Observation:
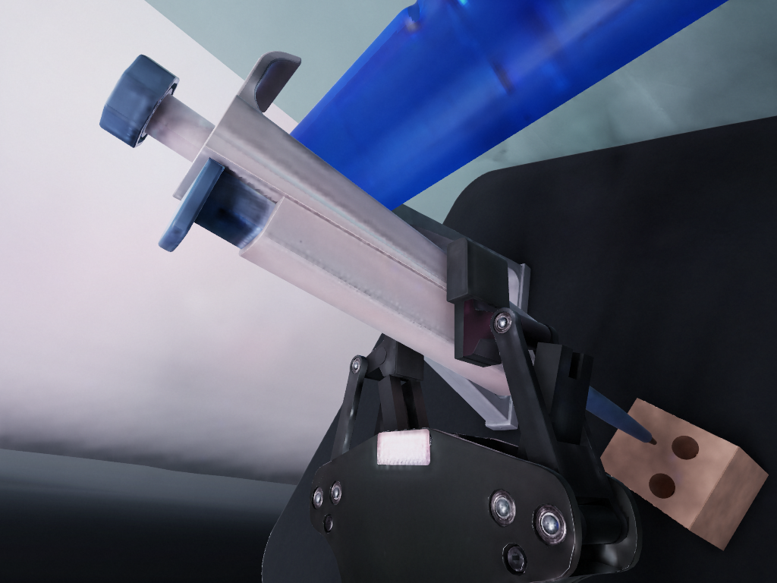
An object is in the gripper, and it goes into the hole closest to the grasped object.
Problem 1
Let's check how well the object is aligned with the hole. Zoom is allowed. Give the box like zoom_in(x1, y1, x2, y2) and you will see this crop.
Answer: zoom_in(620, 390, 740, 510)
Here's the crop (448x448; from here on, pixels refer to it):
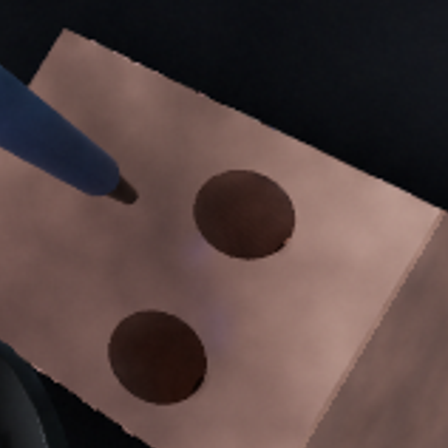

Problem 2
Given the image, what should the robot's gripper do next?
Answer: Move the object 5.6 mm to the right and 5.6 mm toward the top of the picture. Then push it straight in.

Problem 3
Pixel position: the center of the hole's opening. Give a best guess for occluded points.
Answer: (243, 214)

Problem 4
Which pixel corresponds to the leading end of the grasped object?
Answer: (127, 194)

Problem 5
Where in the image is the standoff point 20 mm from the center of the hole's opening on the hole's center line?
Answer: (182, 164)

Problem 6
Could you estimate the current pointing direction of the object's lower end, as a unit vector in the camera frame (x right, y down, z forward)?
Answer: [0.74, 0.47, 0.47]

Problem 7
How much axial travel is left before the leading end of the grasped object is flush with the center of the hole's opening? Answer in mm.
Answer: 29.6 mm

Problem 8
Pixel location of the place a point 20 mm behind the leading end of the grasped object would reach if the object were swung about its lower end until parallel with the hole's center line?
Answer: (55, 139)

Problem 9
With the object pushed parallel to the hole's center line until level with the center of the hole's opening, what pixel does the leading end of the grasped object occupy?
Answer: (222, 267)

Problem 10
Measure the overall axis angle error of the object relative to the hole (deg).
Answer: 2 degrees
